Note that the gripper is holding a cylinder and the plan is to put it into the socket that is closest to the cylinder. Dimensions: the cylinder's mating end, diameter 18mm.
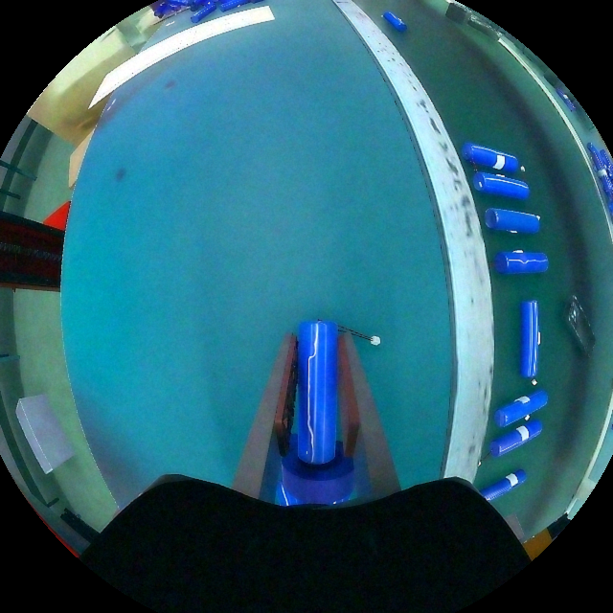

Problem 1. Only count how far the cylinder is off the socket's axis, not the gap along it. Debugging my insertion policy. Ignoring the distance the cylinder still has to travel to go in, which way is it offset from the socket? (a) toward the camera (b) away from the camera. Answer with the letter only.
a
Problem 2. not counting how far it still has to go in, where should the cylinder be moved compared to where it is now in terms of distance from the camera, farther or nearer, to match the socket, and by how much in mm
farther, 3.3 mm
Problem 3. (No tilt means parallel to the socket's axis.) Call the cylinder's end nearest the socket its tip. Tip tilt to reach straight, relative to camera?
8.4° away from the camera.
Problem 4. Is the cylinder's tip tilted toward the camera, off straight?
Yes.
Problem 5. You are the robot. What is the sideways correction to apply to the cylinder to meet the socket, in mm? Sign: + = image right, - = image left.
+1.9 mm
